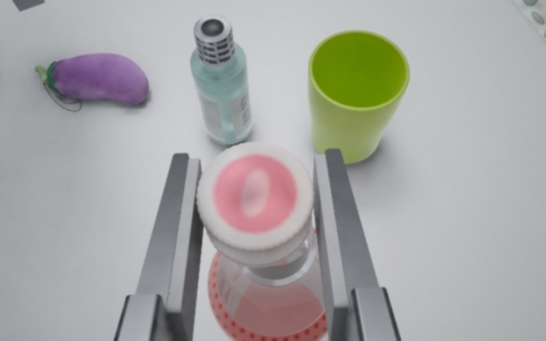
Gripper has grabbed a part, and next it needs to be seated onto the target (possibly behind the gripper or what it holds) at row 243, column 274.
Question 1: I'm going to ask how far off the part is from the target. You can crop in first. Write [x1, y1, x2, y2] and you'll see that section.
[170, 111, 400, 341]
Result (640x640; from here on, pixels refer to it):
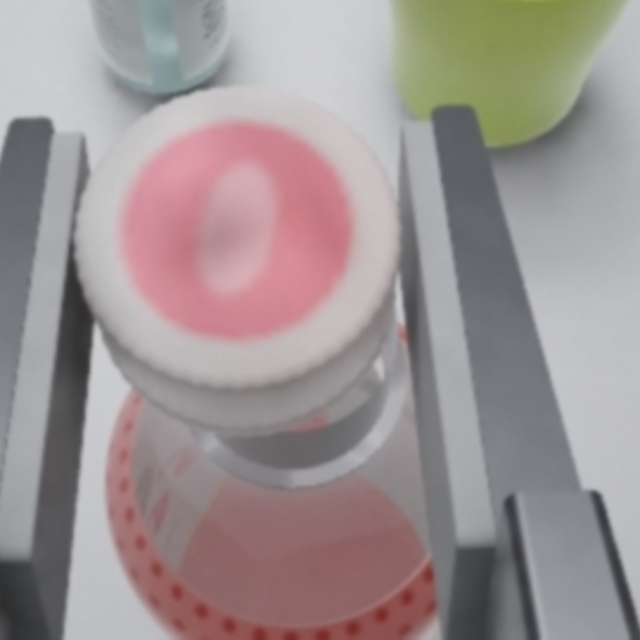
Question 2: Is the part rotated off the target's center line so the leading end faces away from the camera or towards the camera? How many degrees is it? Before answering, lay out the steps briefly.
If it were straight, the part would be seen about 22° from end-on
It's seen about 18° from end-on
Its top leans 22 - 18 = 4° towards the camera, so its leading end points away from the camera
So: away, 4°
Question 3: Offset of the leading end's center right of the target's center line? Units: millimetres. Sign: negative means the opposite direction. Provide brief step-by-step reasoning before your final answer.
Leading end at x=245, y=289, target at x=290, y=370
Gap along the axis ≈ 42.2 mm
Pushed straight on, it lands at x=258, y=410
Its miss has a component of 34.9 px left
Scale that way ≈ 7.72 px/mm
Offset = 34.9 / 7.72 = 4.5 mm
So: -4.5
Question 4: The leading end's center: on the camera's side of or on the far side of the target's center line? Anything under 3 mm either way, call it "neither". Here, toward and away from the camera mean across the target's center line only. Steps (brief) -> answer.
Leading end at x=245, y=289, target at x=290, y=370
Gap along the axis ≈ 42.2 mm
Pushed straight on, it lands at x=258, y=410
Its miss has a component of 38.4 px towards the camera
Scale that way ≈ 7.45 px/mm
Offset = 38.4 / 7.45 = 5.2 mm
So: camera's side
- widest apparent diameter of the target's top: 234 px
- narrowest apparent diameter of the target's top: 223 px
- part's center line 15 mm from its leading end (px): x=239, y=239
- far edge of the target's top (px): x=282, y=261
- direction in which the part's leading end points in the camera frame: [0.01, 0.39, 0.92]
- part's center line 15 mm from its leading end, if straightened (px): x=239, y=228
